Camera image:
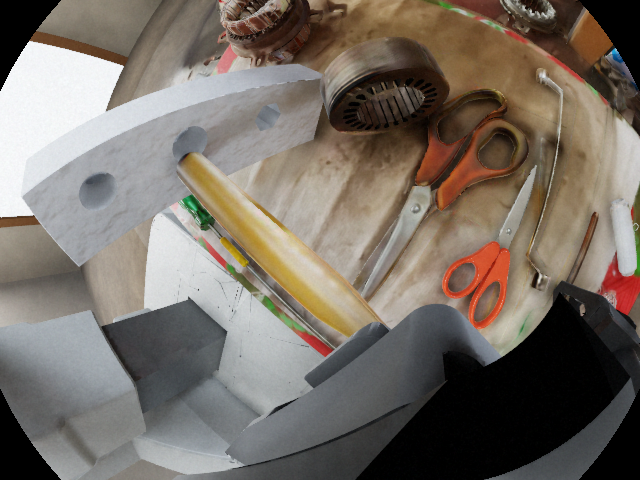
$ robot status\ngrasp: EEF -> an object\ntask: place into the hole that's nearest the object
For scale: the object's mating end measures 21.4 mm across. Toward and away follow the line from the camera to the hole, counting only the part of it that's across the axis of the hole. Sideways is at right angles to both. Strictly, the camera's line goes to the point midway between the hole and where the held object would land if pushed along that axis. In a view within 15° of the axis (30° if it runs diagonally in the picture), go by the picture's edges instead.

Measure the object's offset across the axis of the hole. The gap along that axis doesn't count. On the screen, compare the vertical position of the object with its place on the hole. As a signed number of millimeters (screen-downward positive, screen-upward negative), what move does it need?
-9.2 mm
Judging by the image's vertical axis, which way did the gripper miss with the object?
Down
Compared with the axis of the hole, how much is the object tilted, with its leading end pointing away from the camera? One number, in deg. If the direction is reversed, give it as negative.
-1
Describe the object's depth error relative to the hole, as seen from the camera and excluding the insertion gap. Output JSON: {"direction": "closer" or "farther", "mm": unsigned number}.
{"direction": "farther", "mm": 5.4}
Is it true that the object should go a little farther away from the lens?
No
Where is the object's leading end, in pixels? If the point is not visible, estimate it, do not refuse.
(188, 164)
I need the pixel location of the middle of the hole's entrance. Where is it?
(190, 144)
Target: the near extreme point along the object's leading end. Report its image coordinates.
(180, 156)
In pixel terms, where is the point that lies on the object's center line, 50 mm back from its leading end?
(231, 209)
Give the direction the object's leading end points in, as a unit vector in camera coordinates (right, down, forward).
[-0.73, -0.64, 0.23]
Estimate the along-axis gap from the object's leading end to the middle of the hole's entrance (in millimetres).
7.0 mm
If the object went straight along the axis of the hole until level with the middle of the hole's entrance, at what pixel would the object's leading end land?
(184, 159)
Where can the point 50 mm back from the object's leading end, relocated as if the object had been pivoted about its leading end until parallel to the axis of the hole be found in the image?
(229, 209)
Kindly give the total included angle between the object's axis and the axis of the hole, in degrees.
2°
